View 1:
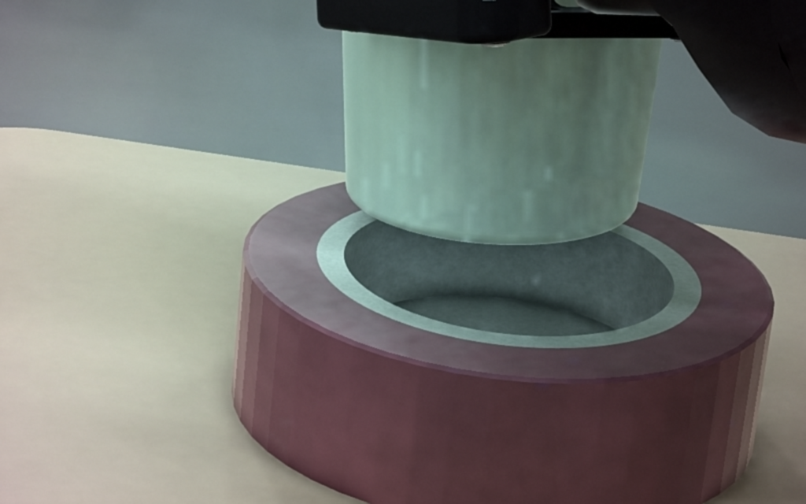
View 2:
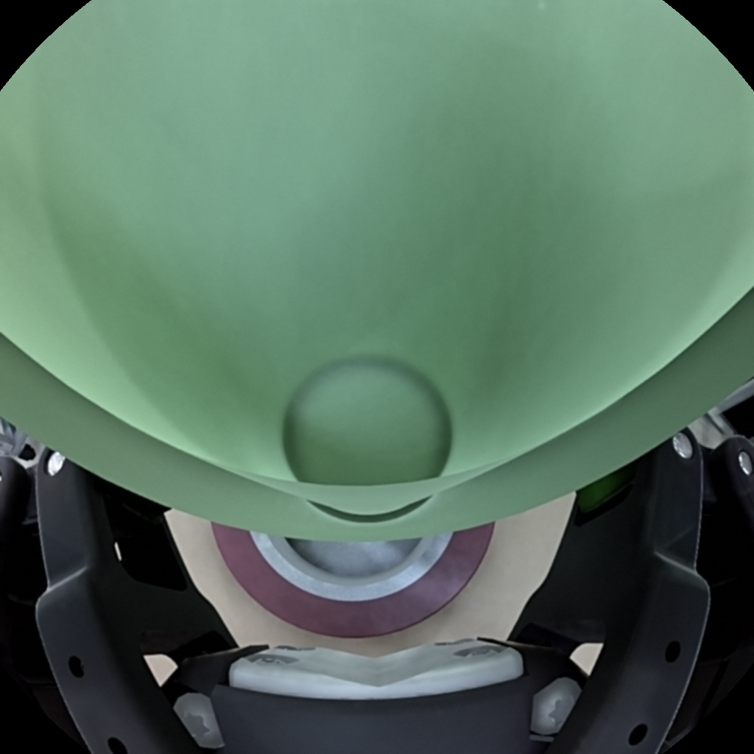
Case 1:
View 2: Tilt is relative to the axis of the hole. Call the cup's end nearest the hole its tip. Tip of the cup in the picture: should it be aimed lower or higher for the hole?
higher

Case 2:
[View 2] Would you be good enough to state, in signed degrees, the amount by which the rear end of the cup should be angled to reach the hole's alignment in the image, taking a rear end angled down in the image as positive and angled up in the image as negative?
+4°

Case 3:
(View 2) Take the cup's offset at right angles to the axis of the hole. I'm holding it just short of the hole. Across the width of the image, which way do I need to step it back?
To the left.

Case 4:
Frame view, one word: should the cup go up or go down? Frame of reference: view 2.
down

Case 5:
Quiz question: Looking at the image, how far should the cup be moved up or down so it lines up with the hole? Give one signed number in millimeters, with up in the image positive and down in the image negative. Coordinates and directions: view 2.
-21.0 mm

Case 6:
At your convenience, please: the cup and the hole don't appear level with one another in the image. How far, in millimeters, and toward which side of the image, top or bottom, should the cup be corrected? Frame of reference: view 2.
Toward the bottom, 21.0 mm
